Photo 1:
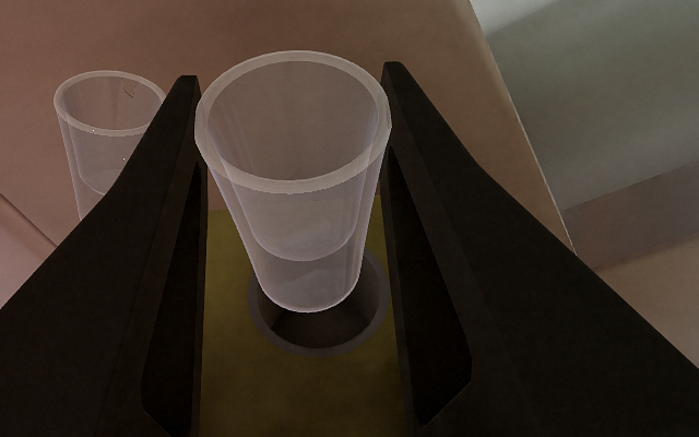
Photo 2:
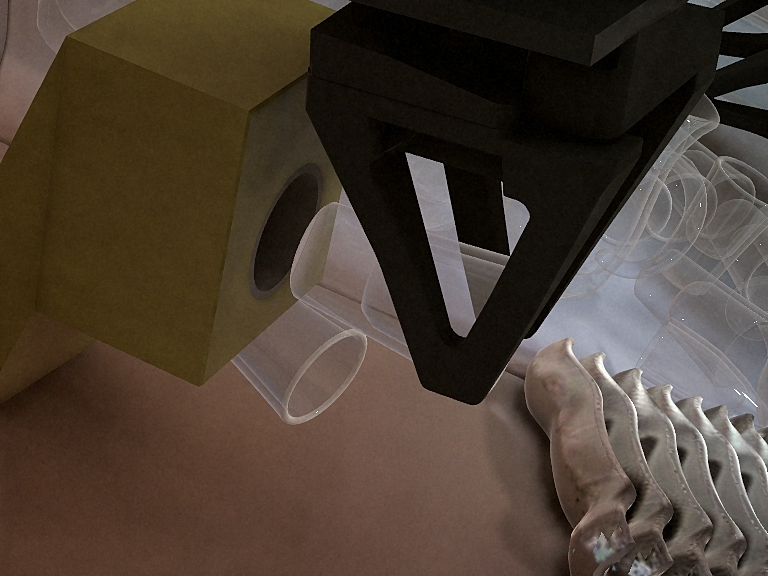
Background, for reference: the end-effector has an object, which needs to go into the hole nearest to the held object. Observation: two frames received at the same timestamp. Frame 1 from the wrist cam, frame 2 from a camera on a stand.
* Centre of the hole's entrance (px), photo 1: [318, 290]
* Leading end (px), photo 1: [309, 268]
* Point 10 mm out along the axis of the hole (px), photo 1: [317, 269]
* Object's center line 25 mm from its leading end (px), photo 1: [302, 204]
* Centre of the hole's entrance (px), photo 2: [286, 232]
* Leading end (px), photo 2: [313, 248]
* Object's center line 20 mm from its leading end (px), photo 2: [388, 281]
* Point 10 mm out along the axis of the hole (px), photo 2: [323, 248]
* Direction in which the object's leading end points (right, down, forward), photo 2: [-0.89, -0.38, 0.25]
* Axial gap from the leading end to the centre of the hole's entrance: 6.6 mm
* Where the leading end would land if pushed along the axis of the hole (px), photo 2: [288, 238]
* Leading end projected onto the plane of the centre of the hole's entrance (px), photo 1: [309, 282]
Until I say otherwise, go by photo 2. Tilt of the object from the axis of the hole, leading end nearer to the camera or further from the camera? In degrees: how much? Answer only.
Nearer, 1°
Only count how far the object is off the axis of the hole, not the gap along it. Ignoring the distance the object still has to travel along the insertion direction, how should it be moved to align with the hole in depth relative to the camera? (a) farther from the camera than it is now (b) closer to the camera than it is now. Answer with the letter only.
b
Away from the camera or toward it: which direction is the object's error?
Away from the camera.
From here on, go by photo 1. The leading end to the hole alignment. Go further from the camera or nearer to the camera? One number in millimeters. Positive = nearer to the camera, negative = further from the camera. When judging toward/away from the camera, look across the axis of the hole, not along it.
2.5
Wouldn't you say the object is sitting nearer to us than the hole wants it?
No
